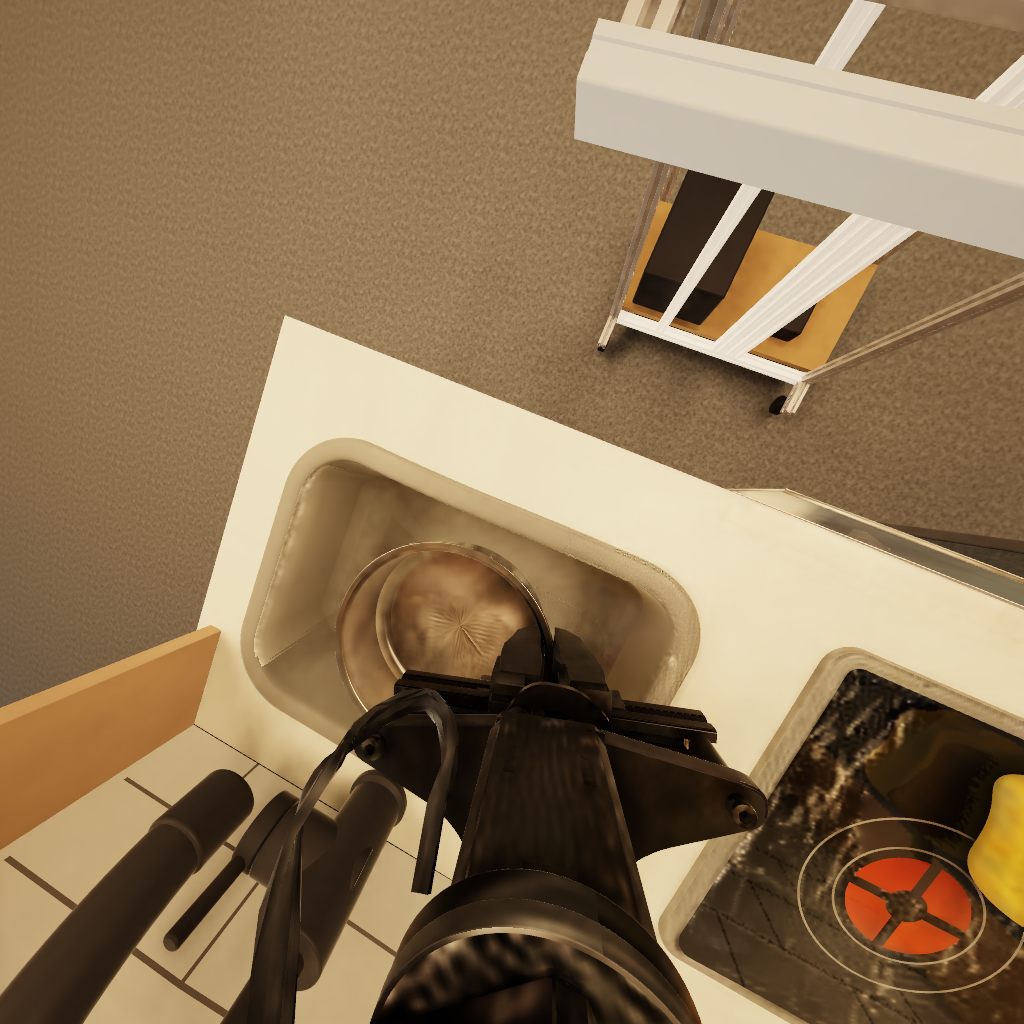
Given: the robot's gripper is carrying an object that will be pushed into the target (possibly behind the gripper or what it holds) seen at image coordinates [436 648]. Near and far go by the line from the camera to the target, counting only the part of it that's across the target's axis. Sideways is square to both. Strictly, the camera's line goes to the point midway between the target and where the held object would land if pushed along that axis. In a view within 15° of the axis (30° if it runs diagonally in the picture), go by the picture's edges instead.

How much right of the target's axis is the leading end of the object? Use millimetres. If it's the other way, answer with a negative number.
2.5

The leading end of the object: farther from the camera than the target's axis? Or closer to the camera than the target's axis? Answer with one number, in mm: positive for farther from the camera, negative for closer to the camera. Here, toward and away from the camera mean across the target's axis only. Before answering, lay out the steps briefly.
Leading end at (460, 624), target at (436, 648)
Gap along the axis ≈ 8.9 mm
Pushed straight in, it lands at (465, 617)
Its miss has a component of 42.8 px closer to the camera
Scale that way ≈ 1.65 px/mm
Offset = 42.8 / 1.65 = 25.9 mm
Answer: -25.9
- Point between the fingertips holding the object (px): (545, 650)
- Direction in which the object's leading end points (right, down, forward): [0.16, -0.09, 0.98]
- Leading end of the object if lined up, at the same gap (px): (430, 657)
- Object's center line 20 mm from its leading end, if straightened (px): (446, 644)
